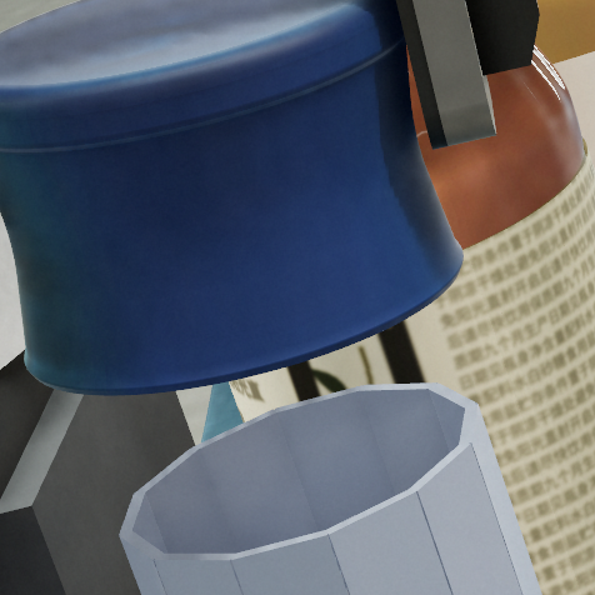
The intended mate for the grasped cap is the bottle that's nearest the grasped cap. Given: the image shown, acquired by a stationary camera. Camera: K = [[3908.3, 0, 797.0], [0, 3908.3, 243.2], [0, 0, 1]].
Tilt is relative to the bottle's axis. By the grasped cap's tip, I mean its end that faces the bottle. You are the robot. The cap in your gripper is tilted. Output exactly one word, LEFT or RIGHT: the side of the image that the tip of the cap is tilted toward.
LEFT

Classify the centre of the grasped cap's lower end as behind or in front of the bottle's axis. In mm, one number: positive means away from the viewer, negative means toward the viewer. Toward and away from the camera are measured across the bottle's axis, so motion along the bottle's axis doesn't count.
3.4

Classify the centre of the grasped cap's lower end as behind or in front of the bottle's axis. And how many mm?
Behind, 3.4 mm

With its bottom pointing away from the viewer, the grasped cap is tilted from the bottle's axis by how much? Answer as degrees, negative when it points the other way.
-3
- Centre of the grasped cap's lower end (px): (246, 311)
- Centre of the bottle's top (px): (300, 468)
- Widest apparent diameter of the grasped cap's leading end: 451 px
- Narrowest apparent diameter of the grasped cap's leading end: 124 px
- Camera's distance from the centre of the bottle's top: 41.6 cm
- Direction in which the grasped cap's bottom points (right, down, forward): [0.20, 0.94, 0.29]
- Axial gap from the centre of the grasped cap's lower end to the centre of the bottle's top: 17.3 mm
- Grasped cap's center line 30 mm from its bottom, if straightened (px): (153, 48)
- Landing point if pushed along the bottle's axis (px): (298, 457)
